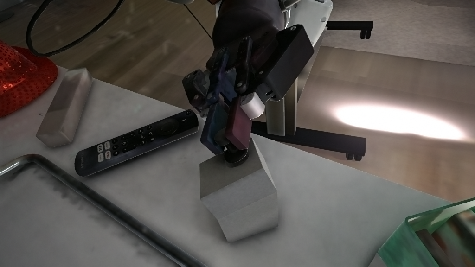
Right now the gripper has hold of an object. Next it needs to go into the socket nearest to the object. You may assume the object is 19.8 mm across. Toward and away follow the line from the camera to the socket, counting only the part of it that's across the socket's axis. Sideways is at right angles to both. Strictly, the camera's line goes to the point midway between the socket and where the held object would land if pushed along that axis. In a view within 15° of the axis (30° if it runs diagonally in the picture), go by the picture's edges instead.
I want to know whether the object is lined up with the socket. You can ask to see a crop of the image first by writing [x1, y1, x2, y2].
[190, 110, 290, 210]
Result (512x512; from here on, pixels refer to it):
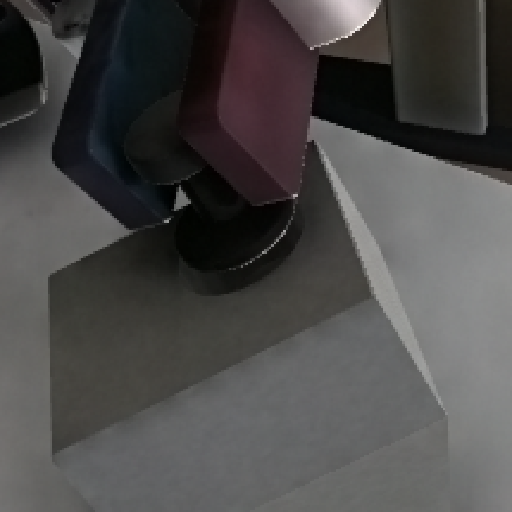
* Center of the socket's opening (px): (240, 242)
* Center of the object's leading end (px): (239, 226)
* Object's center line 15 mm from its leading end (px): (192, 156)
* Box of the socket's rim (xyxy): [178, 193, 304, 295]
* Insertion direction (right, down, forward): [0.45, 0.74, 0.50]
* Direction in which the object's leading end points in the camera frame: [0.46, 0.73, 0.51]
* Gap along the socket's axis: 1.7 mm
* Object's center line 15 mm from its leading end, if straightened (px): (192, 156)
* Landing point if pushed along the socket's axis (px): (244, 234)
